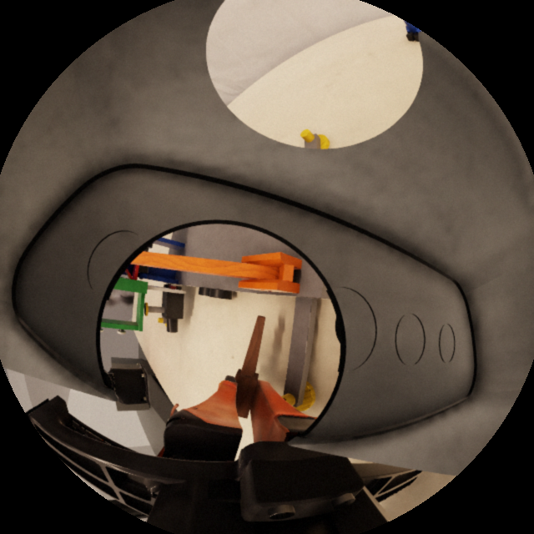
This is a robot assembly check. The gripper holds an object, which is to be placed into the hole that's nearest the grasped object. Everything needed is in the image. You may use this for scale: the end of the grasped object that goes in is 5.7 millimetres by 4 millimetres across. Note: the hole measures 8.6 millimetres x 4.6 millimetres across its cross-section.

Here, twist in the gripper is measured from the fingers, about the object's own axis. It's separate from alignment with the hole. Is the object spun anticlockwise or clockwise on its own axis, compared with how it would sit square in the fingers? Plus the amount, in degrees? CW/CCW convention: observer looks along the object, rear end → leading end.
Hard to tell from this view: probably between 1° anticlockwise and 52° anticlockwise. I'd look again from closer, or from another side.

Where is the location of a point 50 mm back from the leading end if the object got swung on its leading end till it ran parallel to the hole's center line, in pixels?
x=255, y=389

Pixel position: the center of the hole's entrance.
x=264, y=289

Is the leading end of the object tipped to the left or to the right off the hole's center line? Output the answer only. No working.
right

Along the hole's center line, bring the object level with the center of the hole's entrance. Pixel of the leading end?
x=264, y=290

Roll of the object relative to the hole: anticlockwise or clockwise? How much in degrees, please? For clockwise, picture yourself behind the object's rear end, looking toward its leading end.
Can't tell exactly from this view: probably between 16° clockwise and 35° anticlockwise. I'd look again from closer, or from another side.

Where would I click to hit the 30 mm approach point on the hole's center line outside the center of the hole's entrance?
x=259, y=338

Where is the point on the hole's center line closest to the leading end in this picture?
x=261, y=316

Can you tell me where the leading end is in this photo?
x=261, y=316

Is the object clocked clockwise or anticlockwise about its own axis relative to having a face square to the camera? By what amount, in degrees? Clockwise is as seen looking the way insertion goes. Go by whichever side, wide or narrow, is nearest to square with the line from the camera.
Hard to tell from this view: somewhere between 15° clockwise and 36° anticlockwise. A closer look or another angle would help.

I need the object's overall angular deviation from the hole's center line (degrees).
8°
